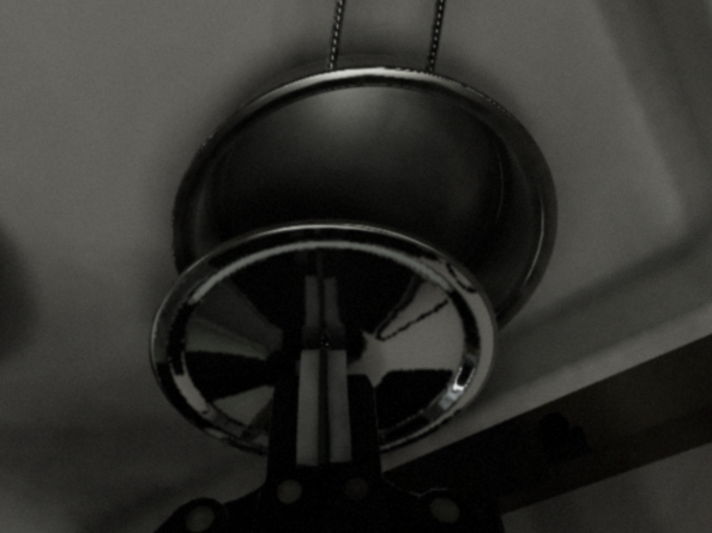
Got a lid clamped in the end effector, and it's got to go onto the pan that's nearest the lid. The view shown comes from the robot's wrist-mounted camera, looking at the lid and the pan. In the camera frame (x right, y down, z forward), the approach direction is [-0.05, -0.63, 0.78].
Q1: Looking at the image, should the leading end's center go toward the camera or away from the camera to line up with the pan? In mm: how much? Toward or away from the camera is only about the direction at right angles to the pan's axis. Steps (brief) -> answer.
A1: Leading end at (325, 357), pan at (366, 257)
Gap along the axis ≈ 1.9 mm
Pushed straight on, it lands at (325, 352)
Its miss has a component of 91.6 px away from the camera
Scale that way ≈ 2.68 px/mm
Offset = 91.6 / 2.68 = 34.2 mm
Answer: toward, 34.2 mm

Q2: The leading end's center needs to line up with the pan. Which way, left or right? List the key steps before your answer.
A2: Leading end at (325, 357), pan at (366, 257)
Gap along the axis ≈ 1.9 mm
Pushed straight on, it lands at (325, 352)
Its miss has a component of 47.1 px left
Scale that way ≈ 3.61 px/mm
Offset = 47.1 / 3.61 = 13.0 mm
Answer: right
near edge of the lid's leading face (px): (310, 216)
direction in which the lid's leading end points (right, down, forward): [-0.05, -0.64, 0.77]
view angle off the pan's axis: 37°
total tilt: 1°
